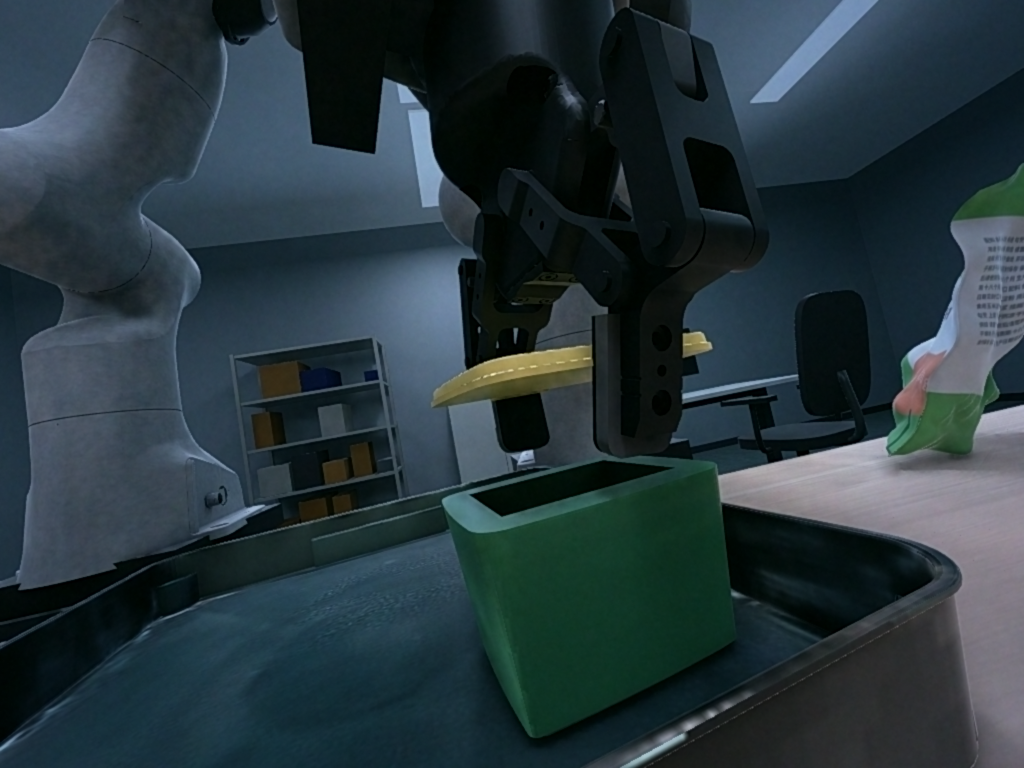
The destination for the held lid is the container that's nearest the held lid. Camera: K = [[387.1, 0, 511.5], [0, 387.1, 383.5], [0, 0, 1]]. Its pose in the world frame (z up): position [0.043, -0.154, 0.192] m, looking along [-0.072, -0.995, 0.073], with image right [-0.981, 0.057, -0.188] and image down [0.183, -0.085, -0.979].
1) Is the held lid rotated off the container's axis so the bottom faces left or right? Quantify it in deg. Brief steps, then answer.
Bottom at [561, 384]
10 mm back along its center line: [555, 357]
If it were straight, that would be at [555, 357]
The difference has a component of 0.2 px left
At about 2.71 px/mm, that's 0.2 / 2.71 = 0.1 mm
Its top leans asin(0.1 / 10) = 1° that way, so its bottom points right
Answer: Right, 1°
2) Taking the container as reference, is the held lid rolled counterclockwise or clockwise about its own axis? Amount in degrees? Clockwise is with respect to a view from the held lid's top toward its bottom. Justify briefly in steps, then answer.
Across its bottom, its midline runs from [444, 403] to [650, 369]
Matched to the container, that would run from [441, 405] to [660, 366]
So it's rolled about 8° counterclockwise
Answer: Counterclockwise, 8°
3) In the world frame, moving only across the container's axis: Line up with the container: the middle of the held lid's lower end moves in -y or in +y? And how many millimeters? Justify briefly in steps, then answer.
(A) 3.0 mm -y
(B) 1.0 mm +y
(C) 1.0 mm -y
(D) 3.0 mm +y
Move right ≈ -5.5 mm, along [-0.98, 0.18, 0.00]
Move away from the camera ≈ -4.1 mm, along [-0.18, -0.98, 0.00]
y: -5.5 × 0.18 + -4.1 × -0.98 = 3.0 mm
Answer: D
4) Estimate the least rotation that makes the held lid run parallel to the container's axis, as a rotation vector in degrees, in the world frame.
[0, 0, 0]
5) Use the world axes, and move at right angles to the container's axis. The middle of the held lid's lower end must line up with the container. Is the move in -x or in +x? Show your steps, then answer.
Move right ≈ -5.5 mm, along [-0.98, 0.18, 0.00]
Move away from the camera ≈ -4.1 mm, along [-0.18, -0.98, 0.00]
x: -5.5 × -0.98 + -4.1 × -0.18 = 6.1 mm
Answer: +x
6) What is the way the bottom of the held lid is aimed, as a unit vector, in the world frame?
[-0.01, 0.01, -1.00]
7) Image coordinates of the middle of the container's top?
[565, 482]
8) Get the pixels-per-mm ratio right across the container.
2.8
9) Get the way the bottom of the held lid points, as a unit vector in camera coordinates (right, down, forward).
[0.19, 0.98, -0.08]
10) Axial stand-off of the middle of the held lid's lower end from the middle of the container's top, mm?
34.7 mm
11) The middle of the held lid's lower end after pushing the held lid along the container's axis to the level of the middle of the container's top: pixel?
[580, 477]
